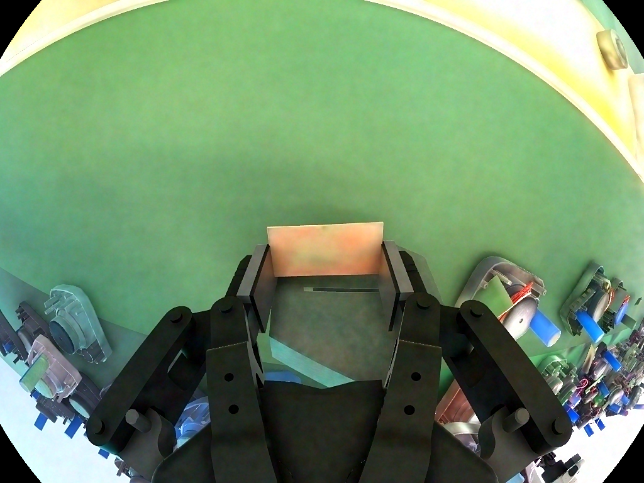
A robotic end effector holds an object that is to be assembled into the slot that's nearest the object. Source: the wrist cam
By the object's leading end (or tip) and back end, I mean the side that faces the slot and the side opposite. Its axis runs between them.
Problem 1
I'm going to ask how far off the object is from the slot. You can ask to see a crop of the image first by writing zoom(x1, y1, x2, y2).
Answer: zoom(150, 120, 470, 440)
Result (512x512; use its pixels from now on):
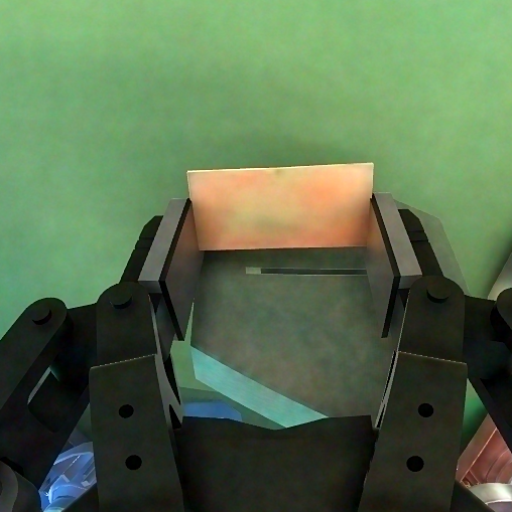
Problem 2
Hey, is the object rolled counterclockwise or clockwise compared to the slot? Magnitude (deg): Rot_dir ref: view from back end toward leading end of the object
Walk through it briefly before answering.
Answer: Across its leading end, its midline runs from x=197, y=251 to x=368, y=245
Matched to the slot, that would run from x=196, y=256 to x=366, y=240
So it's rolled about 6° clockwise
=> 6° clockwise
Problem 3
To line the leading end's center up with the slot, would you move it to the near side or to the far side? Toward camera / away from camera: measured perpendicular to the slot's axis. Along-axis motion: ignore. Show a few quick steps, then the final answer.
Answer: Leading end at x=281, y=249, slot at x=341, y=272
Gap along the axis ≈ 11.7 mm
Pushed straight in, it lands at x=277, y=272
Its miss has a component of 17.5 px to the near side
Scale that way ≈ 2.44 px/mm
Offset = 17.5 / 2.44 = 7.2 mm
=> Far side
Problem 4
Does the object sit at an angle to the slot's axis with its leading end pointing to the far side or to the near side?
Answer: Near side
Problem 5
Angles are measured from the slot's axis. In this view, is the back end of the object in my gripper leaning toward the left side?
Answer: Yes
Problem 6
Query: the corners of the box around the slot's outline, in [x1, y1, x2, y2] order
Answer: [260, 267, 414, 274]
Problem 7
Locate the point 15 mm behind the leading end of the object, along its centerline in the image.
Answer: x=278, y=203
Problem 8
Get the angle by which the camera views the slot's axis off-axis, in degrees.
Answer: 39
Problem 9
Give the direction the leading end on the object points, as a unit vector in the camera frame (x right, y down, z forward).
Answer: [0.08, 0.91, 0.41]
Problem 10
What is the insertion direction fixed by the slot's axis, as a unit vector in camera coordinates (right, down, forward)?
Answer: [-0.11, 0.73, 0.67]
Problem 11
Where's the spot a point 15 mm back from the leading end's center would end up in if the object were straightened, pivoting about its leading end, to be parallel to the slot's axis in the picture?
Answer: x=288, y=213
